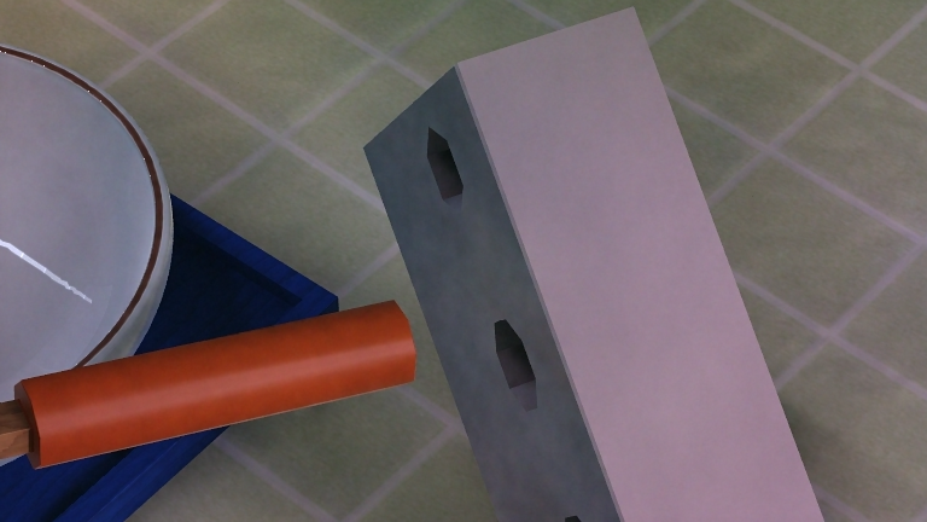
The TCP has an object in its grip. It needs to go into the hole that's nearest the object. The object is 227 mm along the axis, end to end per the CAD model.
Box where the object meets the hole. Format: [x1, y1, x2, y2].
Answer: [90, 22, 590, 522]
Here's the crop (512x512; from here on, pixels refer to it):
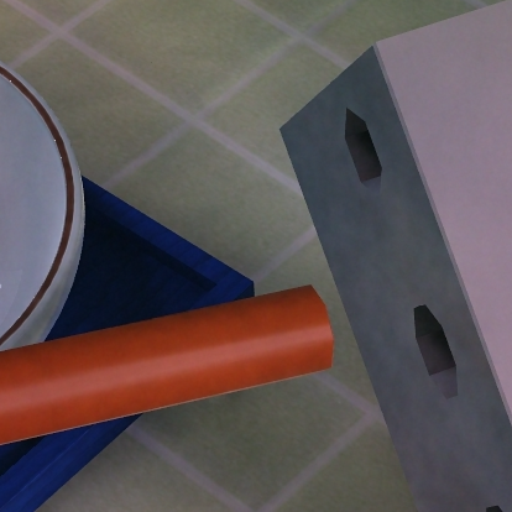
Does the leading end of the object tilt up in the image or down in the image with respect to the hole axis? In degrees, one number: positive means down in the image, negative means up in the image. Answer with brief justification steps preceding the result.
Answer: Leading end at (316, 328)
50 mm back along its center line: (63, 384)
If it were straight, that would be at (66, 415)
The difference has a component of 30.4 px up in the image
At about 5.5 px/mm, that's 30.4 / 5.5 = 5.5 mm
Its back end leans asin(5.5 / 50) = 6° that way, so its leading end points down in the image
Final answer: +6
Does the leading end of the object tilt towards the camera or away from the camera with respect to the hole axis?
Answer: away
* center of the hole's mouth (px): (435, 351)
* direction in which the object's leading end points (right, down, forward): [0.91, -0.19, 0.37]
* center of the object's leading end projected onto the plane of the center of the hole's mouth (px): (415, 293)
